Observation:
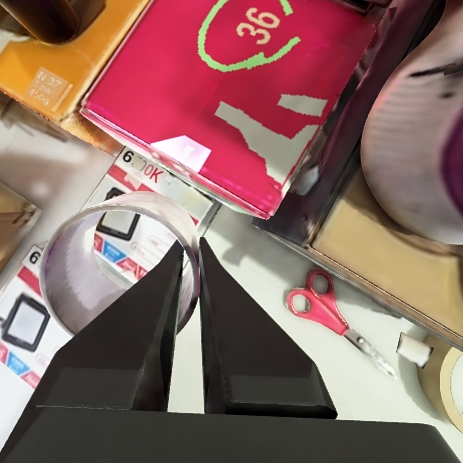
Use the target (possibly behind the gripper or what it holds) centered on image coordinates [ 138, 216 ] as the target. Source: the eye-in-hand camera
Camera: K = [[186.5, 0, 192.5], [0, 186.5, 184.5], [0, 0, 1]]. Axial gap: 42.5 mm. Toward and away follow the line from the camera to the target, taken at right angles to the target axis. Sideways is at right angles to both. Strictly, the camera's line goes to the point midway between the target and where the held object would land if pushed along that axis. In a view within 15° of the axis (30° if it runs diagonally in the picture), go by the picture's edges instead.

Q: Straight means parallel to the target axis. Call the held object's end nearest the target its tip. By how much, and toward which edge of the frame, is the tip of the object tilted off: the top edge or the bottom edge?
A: 12° toward the top edge

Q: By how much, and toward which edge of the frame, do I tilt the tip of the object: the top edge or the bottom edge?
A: 12° toward the bottom edge

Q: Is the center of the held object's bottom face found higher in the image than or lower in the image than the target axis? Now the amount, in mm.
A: 23 mm lower

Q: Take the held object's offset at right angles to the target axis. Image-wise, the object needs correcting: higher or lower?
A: Higher

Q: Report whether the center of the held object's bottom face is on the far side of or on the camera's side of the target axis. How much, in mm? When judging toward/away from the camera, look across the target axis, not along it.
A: 11 mm to the camera's side

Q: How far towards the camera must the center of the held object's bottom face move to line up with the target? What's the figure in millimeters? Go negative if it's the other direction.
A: -11

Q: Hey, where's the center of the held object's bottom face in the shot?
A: [144, 245]

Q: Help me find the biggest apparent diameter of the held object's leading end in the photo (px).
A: 111

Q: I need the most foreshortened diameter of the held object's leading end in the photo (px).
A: 104

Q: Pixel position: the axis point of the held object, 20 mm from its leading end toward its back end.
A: [134, 259]

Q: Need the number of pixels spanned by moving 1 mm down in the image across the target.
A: 1.0

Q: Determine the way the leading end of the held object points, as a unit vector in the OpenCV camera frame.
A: [0.02, -0.10, 0.99]

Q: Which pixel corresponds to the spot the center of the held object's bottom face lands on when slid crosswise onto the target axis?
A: [119, 220]

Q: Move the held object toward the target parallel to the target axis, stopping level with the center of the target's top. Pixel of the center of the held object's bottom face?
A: [157, 235]
